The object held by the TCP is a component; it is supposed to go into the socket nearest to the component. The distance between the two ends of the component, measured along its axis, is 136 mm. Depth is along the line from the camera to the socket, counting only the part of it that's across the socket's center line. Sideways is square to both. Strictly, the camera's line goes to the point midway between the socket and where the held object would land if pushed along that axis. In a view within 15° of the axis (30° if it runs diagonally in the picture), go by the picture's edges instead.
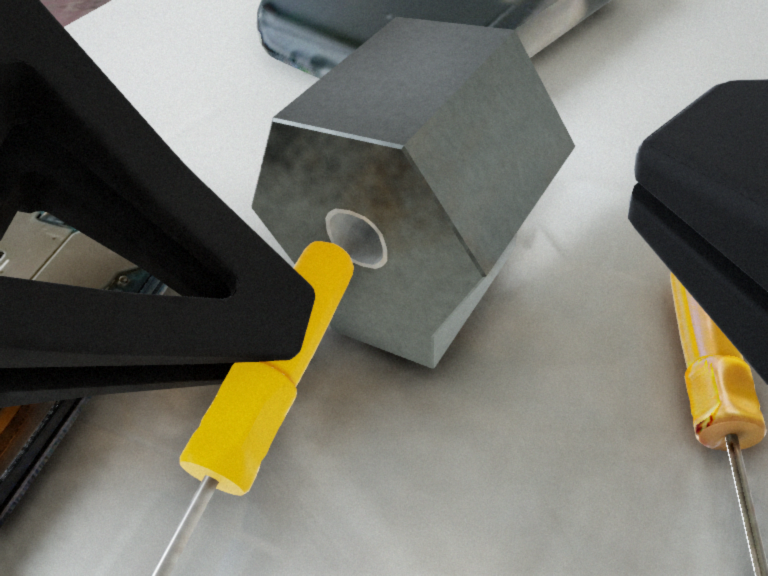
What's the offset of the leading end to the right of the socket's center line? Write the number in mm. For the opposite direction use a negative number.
-1.5
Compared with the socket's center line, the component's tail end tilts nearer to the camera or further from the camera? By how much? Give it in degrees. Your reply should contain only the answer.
1° further
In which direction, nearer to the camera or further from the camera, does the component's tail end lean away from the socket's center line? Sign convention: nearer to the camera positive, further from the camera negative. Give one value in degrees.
-1
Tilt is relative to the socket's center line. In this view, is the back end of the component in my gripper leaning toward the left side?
No
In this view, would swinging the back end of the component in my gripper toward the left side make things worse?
No
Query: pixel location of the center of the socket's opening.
[356, 239]
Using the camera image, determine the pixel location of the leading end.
[332, 254]
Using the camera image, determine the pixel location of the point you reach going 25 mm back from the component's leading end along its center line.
[280, 352]
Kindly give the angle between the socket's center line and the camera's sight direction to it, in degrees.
54
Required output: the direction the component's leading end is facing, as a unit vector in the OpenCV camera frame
[0.36, -0.78, 0.52]
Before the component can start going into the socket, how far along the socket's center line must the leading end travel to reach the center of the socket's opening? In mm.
6.7 mm
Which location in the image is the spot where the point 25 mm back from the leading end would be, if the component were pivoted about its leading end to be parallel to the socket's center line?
[258, 335]
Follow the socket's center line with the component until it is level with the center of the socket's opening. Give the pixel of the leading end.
[350, 234]
